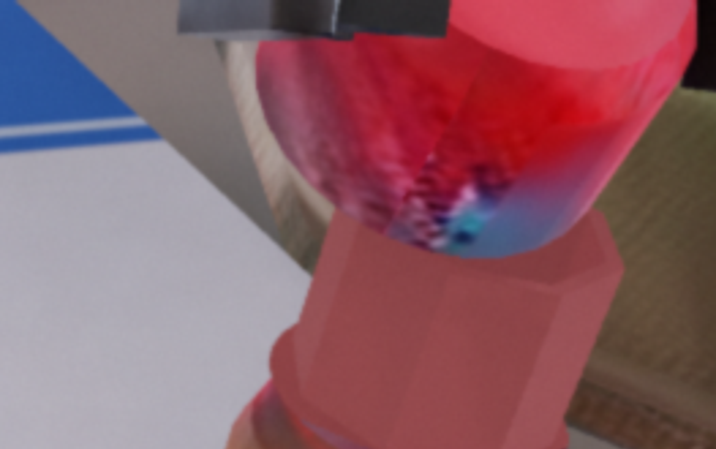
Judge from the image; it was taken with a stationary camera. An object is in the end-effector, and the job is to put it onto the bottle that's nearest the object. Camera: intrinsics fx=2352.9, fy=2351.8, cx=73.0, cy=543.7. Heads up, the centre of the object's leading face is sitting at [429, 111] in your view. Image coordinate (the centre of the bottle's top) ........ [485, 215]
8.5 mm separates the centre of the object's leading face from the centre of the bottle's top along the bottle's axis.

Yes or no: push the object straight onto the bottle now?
No. Tilt the object's top 9 deg left and 20 deg away from the camera, pivoting on its bottom. Move the object 7 mm right and 3 mm away from the camera. Then push it straight on.

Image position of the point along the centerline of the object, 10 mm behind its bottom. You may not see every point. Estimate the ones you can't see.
[480, 24]

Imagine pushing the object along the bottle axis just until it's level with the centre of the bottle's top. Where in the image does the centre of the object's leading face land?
[397, 205]
